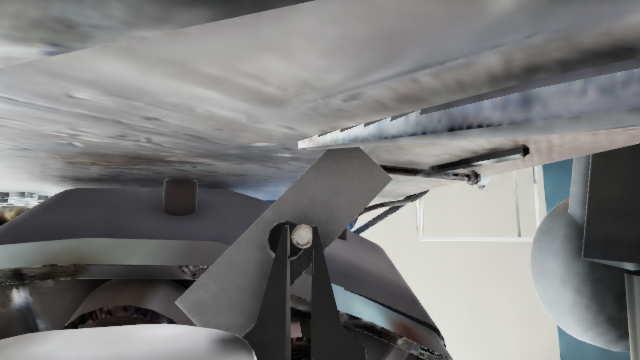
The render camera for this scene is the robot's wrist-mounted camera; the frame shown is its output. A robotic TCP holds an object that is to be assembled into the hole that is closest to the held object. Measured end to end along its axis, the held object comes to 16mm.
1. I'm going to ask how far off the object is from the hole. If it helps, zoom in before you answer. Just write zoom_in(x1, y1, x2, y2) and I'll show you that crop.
zoom_in(220, 170, 360, 310)
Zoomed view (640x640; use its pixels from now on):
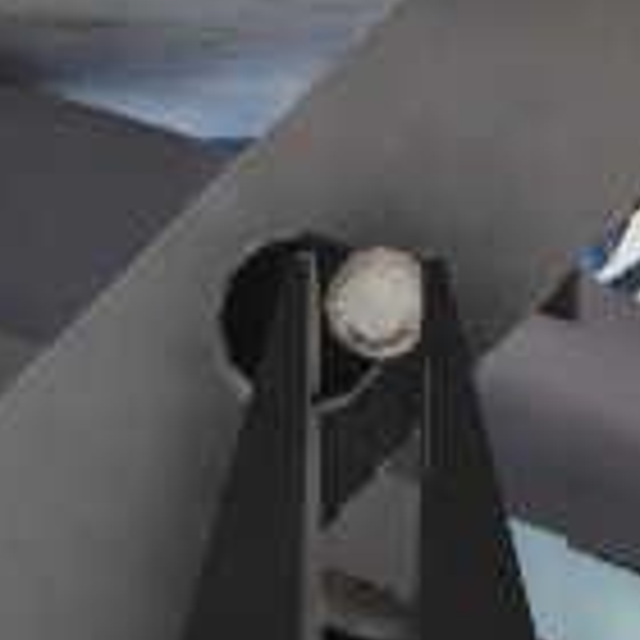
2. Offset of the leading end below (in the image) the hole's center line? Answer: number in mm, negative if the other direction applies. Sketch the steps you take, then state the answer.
Leading end at (381, 302), hole at (297, 324)
Gap along the axis ≈ 2.4 mm
Pushed straight in, it lands at (381, 300)
Its miss has a component of 23.5 px toward the top of the picture
Scale that way ≈ 14.27 px/mm
Offset = 23.5 / 14.27 = 1.6 mm
Answer: -1.6
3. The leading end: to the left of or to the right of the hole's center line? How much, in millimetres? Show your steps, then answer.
Leading end at (381, 302), hole at (297, 324)
Gap along the axis ≈ 2.4 mm
Pushed straight in, it lands at (381, 300)
Its miss has a component of 84.3 px right
Scale that way ≈ 14.12 px/mm
Offset = 84.3 / 14.12 = 6.0 mm
Answer: 6.0 mm right
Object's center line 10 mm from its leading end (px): (378, 306)
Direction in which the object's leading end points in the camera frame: [-0.03, 0.13, 0.99]
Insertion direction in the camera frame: [-0.03, 0.12, 0.99]
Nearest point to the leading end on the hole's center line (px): (294, 326)
